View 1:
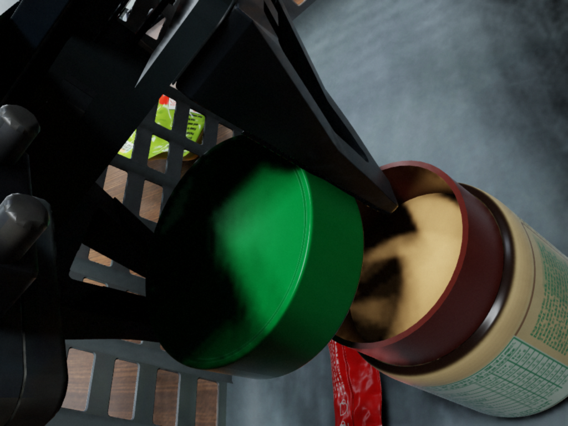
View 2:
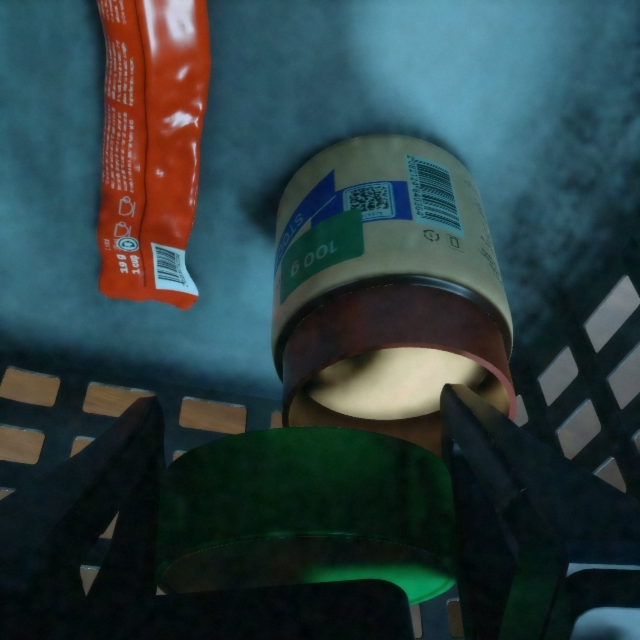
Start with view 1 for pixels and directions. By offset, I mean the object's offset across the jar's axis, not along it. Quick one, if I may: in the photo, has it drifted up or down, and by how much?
Down, 18.2 mm
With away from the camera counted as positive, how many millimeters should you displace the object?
-14.5 mm
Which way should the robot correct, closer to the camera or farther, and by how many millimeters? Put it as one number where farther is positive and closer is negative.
-14.5 mm
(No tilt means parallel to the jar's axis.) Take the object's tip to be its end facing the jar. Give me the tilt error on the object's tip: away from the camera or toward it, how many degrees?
Away from the camera, 8°
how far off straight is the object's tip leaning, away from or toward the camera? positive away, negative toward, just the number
+8°
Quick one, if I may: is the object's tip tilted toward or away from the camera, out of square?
Away
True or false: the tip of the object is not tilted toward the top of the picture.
False
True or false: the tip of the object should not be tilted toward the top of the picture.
True
